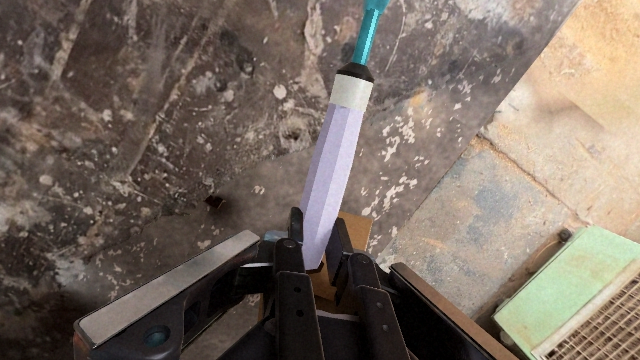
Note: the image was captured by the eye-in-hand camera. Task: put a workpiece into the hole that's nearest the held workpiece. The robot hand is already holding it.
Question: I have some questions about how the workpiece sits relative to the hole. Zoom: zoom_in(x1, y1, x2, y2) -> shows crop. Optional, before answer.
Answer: zoom_in(220, 140, 420, 340)
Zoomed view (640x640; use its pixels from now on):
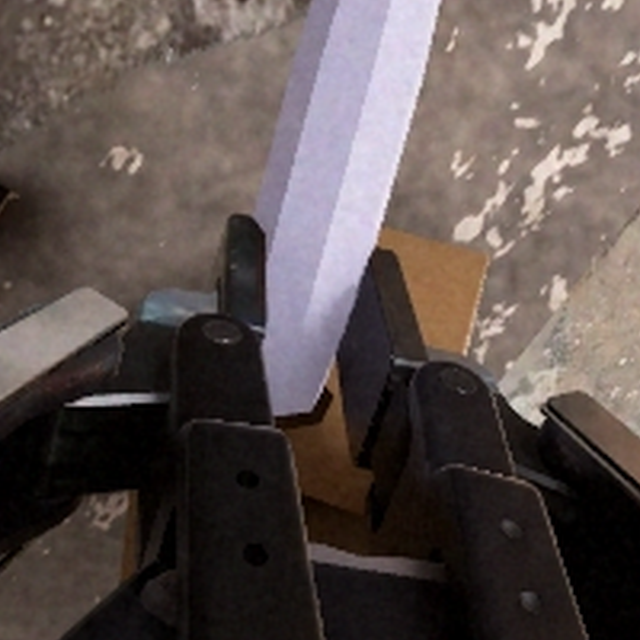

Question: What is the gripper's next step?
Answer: Tilt the workpiece's rear end 5.1° to the left, pivoting on its leading end. Move the workpiece 4 mm further from the camera. Then guide it straight in.

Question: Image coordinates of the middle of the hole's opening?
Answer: (274, 392)

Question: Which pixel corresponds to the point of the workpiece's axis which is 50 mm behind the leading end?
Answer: (336, 151)

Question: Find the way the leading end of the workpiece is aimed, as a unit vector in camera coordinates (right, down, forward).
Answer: [-0.24, 0.92, 0.29]

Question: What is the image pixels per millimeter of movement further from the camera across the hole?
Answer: 2.9

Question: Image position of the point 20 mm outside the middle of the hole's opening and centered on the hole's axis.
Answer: (288, 305)

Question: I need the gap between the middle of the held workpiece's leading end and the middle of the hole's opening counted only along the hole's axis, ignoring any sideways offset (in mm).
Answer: 5 mm

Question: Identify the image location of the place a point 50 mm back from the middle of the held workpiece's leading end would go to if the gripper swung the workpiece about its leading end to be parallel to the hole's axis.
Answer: (312, 145)

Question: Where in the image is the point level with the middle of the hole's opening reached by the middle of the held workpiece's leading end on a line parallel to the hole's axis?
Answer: (270, 402)

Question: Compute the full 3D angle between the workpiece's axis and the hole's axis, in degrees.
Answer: 5.2°
